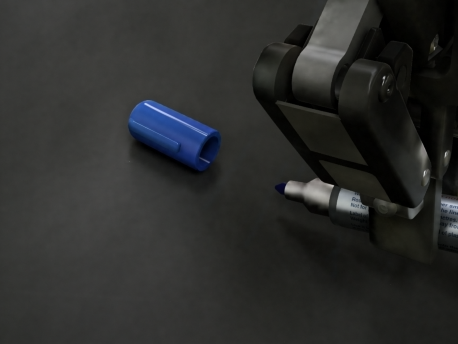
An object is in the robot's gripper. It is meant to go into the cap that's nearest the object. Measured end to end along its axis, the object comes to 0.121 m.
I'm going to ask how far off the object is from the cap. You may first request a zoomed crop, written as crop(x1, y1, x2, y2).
crop(160, 70, 380, 290)
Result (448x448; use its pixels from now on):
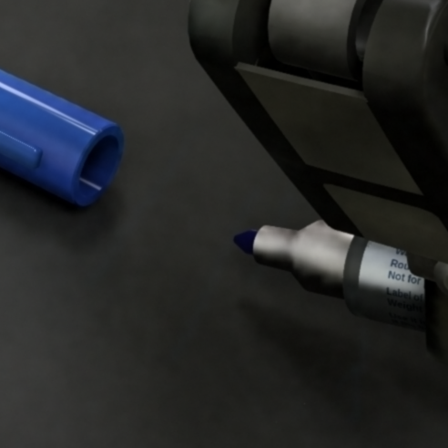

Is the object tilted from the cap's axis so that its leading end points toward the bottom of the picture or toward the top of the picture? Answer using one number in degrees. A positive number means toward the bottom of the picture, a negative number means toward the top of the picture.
+12

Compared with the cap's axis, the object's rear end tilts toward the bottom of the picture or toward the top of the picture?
Up

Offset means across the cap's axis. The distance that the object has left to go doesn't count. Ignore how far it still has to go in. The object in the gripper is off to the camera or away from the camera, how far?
To the camera, 1 mm.

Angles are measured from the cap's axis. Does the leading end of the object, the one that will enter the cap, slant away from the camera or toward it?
away

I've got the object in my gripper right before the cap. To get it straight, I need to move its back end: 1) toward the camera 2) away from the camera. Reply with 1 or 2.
2
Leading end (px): (234, 238)
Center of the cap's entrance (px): (99, 166)
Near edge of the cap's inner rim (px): (85, 159)
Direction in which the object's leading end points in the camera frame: [-0.81, -0.16, 0.57]
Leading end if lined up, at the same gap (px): (238, 234)
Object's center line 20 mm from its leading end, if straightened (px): (329, 285)
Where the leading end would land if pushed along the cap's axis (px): (94, 170)
